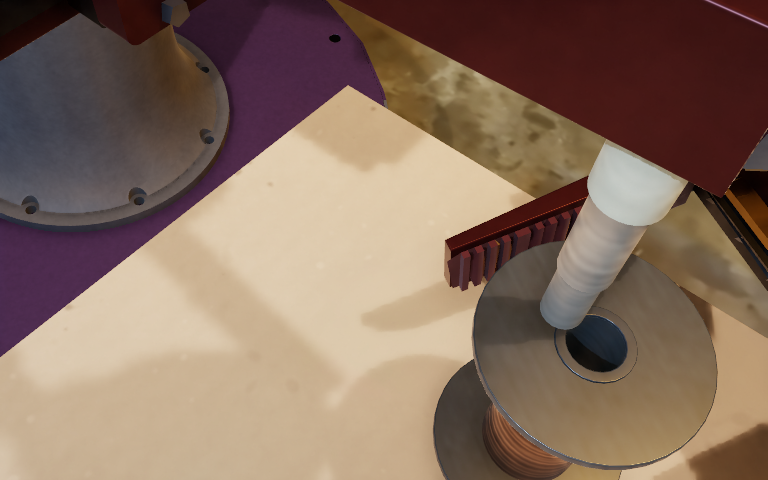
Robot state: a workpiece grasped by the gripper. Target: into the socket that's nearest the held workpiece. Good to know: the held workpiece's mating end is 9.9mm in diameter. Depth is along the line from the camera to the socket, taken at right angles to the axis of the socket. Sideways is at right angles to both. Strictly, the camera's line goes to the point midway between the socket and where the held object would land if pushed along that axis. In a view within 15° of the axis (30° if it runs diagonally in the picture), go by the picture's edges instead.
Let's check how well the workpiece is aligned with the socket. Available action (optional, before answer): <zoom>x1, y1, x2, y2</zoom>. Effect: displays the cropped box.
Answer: <zoom>440, 170, 690, 420</zoom>
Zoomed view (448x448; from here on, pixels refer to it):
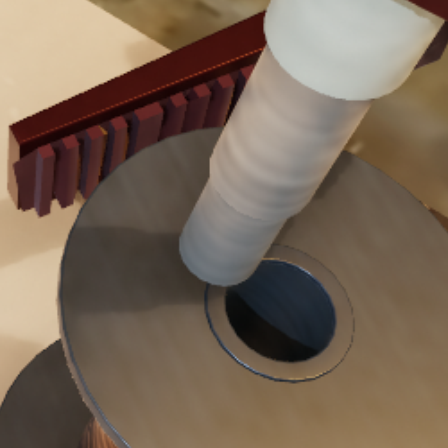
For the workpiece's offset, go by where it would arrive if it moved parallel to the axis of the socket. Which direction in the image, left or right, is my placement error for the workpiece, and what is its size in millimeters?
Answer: Left, 10.1 mm
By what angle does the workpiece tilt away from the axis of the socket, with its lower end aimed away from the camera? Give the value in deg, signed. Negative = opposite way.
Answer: 0
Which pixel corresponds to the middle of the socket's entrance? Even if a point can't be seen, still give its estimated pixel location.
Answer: [280, 309]
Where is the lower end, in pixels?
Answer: [216, 253]
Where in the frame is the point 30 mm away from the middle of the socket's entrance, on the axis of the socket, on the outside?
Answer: [368, 188]
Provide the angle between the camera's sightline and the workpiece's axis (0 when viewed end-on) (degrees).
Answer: 33 degrees
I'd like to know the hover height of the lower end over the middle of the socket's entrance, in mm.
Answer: 2.9 mm
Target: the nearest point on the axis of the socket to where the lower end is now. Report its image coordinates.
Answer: [287, 299]
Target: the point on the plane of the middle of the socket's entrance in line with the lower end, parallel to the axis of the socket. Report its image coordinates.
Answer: [209, 264]
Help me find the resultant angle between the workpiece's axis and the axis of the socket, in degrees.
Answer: 1 degree
